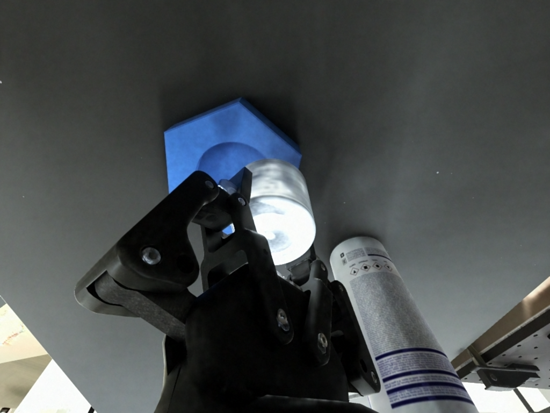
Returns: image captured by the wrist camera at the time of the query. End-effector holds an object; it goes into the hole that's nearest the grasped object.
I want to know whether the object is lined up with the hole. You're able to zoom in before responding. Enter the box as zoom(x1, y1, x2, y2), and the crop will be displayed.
zoom(160, 90, 390, 320)
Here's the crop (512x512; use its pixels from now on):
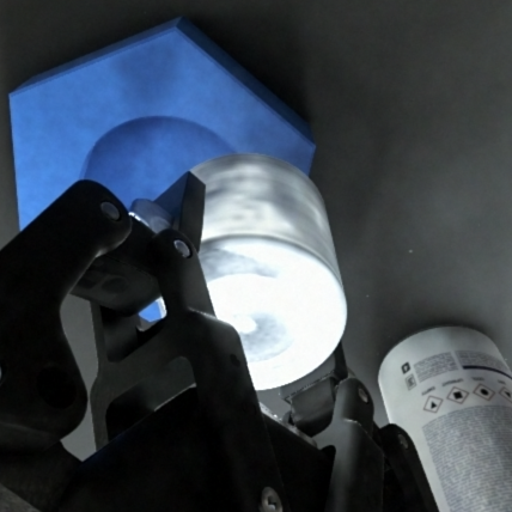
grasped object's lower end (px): [238, 228]
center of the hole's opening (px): [160, 199]
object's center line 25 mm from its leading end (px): [237, 271]
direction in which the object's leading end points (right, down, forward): [-0.01, -0.59, 0.80]
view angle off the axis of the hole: 28°
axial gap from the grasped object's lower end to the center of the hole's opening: 0.5 cm
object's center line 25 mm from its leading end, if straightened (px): [237, 267]
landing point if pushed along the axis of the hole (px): [238, 222]
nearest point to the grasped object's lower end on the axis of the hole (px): [158, 206]
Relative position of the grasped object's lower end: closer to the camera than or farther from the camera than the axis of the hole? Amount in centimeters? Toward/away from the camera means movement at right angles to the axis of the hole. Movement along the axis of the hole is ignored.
0.3 cm farther
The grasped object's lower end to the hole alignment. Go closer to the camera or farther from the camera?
closer
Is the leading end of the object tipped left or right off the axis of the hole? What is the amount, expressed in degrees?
1° left
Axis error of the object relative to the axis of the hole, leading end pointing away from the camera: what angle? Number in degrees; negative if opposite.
-3
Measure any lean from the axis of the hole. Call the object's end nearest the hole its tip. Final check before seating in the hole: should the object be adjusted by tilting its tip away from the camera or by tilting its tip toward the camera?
It should be adjusted by tilting its tip 3° away from the camera.
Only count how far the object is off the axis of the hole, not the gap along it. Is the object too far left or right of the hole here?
right
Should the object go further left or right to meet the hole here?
left
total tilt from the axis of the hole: 3°
